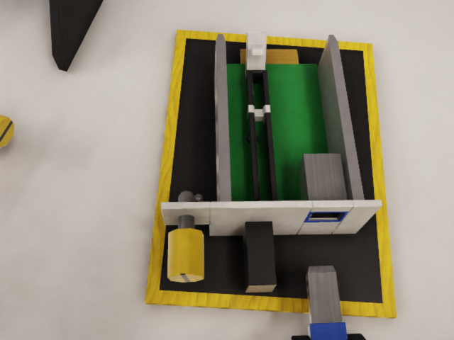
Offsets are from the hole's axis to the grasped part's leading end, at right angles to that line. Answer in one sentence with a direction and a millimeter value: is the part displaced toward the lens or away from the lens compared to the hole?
It is displaced 2.3 mm away from the lens.
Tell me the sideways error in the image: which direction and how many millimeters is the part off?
Left, 5.1 mm
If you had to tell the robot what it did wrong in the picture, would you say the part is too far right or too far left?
I'd say it's too far left.
